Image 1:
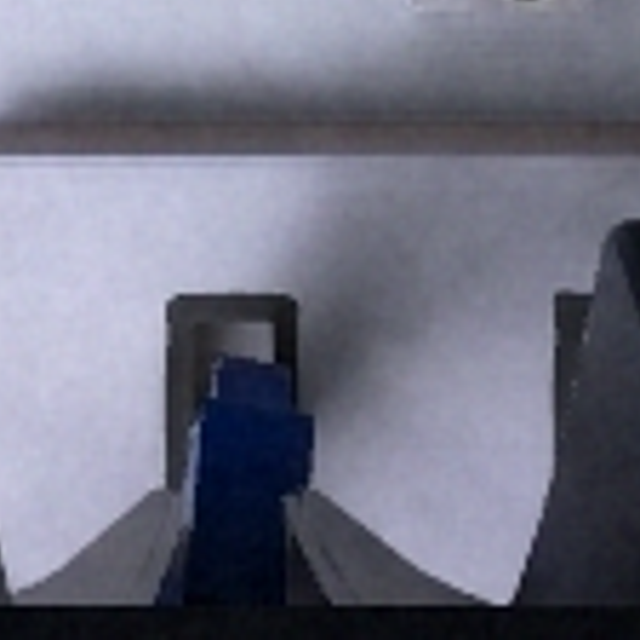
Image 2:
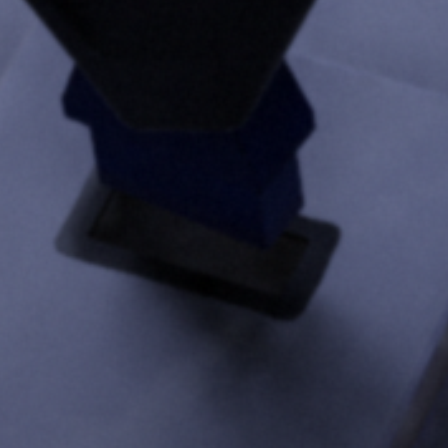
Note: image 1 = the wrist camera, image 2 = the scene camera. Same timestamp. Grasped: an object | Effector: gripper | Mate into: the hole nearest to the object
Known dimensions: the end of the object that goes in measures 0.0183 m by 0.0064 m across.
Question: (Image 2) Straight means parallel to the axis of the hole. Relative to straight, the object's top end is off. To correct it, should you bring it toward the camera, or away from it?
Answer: toward
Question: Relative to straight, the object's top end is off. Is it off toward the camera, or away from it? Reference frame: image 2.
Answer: away
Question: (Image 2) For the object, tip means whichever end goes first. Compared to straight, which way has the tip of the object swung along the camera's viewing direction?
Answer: Toward the camera
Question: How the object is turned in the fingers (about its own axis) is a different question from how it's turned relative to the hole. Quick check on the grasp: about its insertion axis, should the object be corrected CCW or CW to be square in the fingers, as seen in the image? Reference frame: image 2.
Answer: CCW
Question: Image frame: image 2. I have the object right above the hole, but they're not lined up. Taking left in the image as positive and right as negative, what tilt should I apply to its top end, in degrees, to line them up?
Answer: -5°
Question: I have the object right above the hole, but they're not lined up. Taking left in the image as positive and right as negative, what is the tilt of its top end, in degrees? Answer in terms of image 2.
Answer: 5°
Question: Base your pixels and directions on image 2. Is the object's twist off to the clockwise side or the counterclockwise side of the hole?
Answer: clockwise
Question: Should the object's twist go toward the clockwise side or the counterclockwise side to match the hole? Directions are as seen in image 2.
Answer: counterclockwise
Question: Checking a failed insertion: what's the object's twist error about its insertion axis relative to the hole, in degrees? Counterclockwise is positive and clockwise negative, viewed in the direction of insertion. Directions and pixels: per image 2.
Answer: -10°
